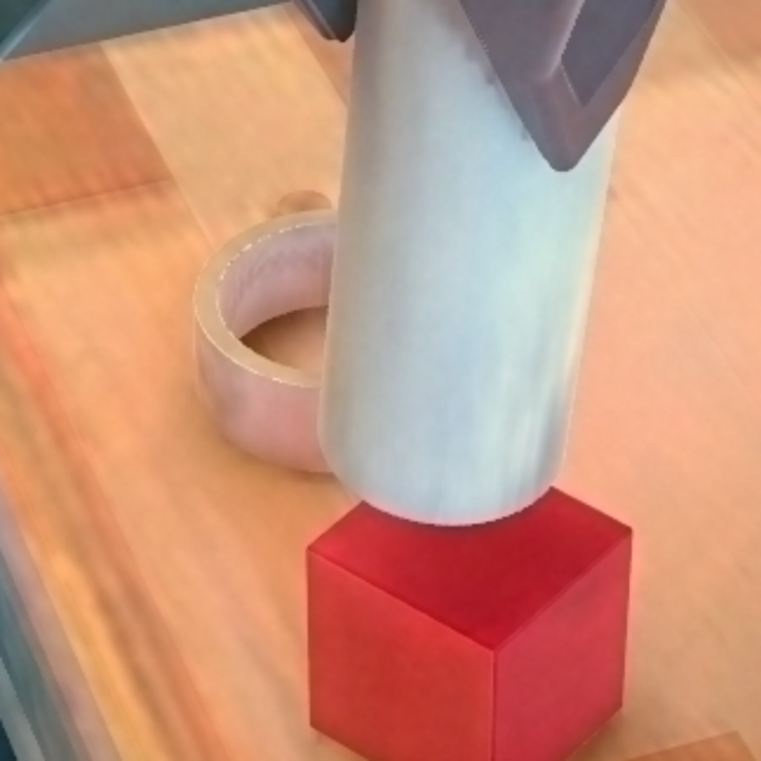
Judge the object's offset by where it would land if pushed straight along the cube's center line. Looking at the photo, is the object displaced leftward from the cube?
Yes
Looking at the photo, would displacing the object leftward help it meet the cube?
No
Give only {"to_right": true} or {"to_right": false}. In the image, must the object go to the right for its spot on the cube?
{"to_right": true}
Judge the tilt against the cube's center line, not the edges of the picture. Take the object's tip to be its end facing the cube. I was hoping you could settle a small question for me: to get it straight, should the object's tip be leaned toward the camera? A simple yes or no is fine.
Yes
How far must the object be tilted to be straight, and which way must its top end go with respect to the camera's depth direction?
2.8 degrees, top end away from the camera
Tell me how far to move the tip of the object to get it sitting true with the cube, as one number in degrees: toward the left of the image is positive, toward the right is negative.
-4.3°
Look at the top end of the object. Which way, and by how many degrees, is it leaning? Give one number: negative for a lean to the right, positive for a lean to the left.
-4.3°
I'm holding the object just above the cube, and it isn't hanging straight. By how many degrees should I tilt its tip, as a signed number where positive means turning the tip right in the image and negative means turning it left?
4.3°
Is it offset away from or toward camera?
Toward
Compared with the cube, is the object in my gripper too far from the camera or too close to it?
It's too close to the camera.
